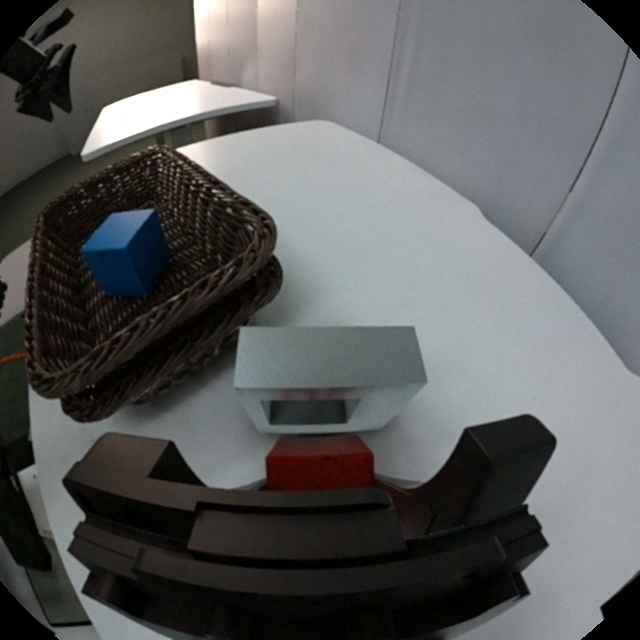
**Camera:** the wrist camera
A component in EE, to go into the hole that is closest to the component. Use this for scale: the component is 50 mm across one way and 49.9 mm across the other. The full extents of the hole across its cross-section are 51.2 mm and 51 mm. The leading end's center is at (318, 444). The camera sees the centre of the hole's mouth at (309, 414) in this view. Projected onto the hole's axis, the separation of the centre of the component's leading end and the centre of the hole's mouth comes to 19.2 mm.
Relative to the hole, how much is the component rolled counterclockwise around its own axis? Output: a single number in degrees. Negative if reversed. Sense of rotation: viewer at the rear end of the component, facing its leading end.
4
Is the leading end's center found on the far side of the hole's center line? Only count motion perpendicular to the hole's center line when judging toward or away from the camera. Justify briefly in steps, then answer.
Leading end at (318, 444), hole at (309, 414)
Gap along the axis ≈ 19.2 mm
Pushed straight in, it lands at (317, 411)
Its miss has a component of 2.6 px to the near side
Scale that way ≈ 0.49 px/mm
Offset = 2.6 / 0.49 = 5.3 mm
Answer: no
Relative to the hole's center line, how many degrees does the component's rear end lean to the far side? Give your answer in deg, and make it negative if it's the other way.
22
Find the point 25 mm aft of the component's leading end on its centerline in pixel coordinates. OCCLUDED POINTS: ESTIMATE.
(320, 487)
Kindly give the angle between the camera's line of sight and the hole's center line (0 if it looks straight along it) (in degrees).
74°
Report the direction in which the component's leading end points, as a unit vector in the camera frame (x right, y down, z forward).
[-0.04, -0.97, 0.23]
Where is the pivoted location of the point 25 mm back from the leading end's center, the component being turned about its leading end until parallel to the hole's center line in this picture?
(321, 490)
